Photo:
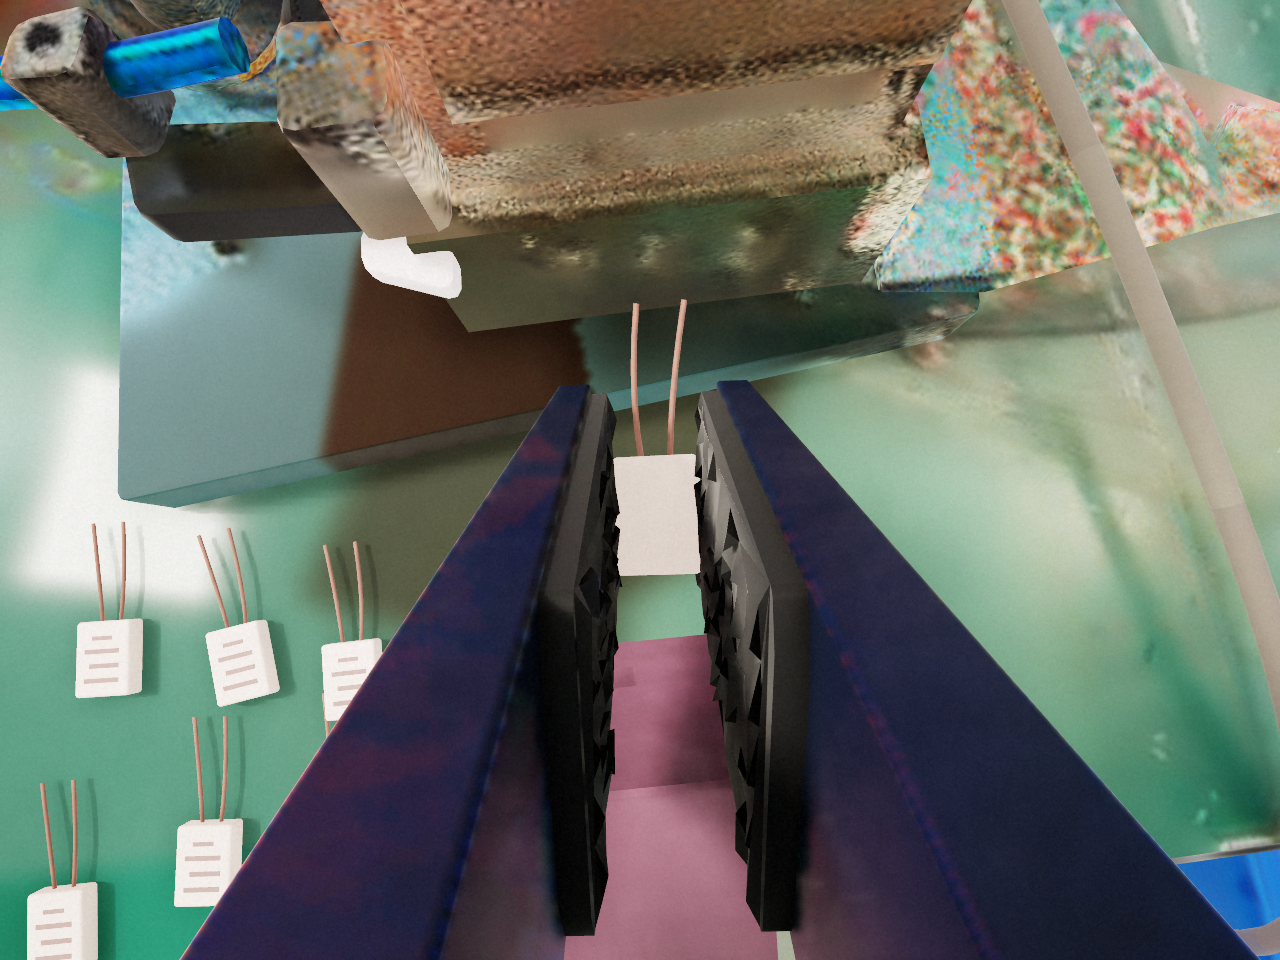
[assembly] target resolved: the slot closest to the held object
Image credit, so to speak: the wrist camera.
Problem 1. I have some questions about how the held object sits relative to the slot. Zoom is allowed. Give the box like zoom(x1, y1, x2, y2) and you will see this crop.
zoom(390, 200, 940, 750)
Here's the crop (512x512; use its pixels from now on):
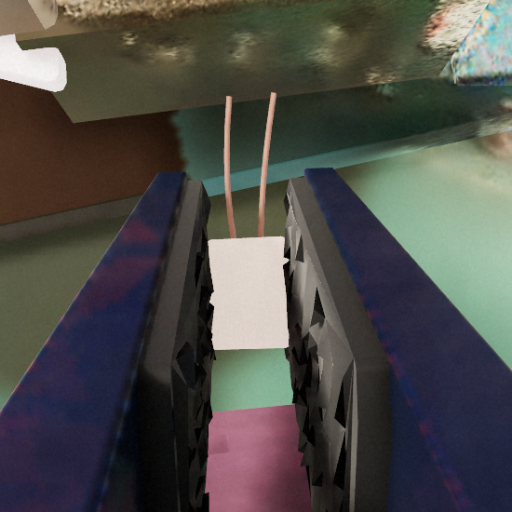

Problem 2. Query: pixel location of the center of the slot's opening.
(190, 446)

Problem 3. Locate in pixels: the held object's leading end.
(251, 348)

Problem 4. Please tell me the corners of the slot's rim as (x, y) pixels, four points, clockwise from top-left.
(151, 441), (229, 433), (230, 452), (148, 460)

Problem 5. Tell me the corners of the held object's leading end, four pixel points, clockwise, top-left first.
(208, 350), (214, 348), (292, 346), (289, 348)

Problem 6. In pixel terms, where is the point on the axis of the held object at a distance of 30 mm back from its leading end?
(243, 127)

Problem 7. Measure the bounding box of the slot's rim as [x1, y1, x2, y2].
[148, 433, 230, 460]

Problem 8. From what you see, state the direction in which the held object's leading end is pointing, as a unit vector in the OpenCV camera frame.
[0.03, 1.00, -0.08]

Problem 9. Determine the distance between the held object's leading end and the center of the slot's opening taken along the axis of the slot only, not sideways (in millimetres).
14.9 mm

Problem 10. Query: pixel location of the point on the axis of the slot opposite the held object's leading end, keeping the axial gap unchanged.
(178, 347)

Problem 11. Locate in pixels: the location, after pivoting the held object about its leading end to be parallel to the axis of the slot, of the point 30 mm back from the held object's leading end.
(229, 119)

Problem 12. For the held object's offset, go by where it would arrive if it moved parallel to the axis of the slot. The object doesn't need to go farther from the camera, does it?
Yes, it does.

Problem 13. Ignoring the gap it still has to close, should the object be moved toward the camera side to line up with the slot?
No

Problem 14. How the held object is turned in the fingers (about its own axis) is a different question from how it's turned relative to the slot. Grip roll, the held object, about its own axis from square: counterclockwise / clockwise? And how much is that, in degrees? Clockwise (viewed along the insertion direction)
clockwise, 8 degrees

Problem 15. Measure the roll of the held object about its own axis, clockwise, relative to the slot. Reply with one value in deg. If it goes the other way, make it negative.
9

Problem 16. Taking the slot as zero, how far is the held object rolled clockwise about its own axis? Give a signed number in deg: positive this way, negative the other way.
9

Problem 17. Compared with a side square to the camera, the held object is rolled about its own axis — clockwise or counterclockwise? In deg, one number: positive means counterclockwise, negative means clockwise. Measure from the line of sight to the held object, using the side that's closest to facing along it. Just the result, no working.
-7

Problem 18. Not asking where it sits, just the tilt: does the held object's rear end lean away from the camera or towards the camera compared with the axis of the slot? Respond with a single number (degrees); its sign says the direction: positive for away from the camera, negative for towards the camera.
18

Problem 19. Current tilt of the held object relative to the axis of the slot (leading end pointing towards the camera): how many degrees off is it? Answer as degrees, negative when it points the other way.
18
